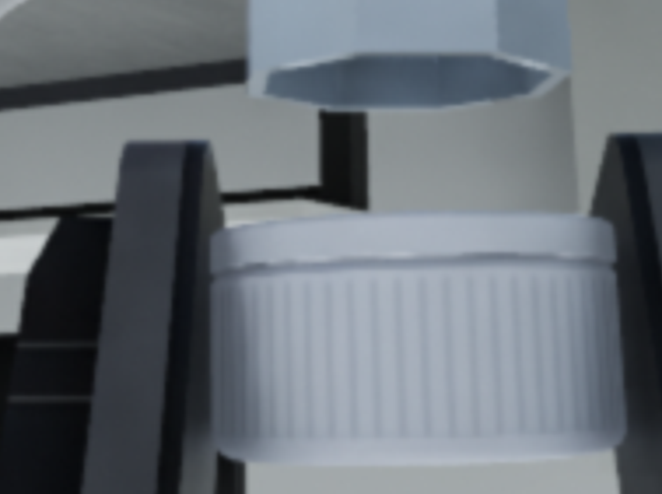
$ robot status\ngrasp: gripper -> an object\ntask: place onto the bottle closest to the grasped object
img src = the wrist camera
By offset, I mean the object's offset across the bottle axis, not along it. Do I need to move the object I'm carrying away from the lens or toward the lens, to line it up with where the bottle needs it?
I need to move it toward the lens.
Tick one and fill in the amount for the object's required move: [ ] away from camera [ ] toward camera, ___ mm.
Toward camera, 4 mm
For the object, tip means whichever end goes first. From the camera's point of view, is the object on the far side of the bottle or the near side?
The far side
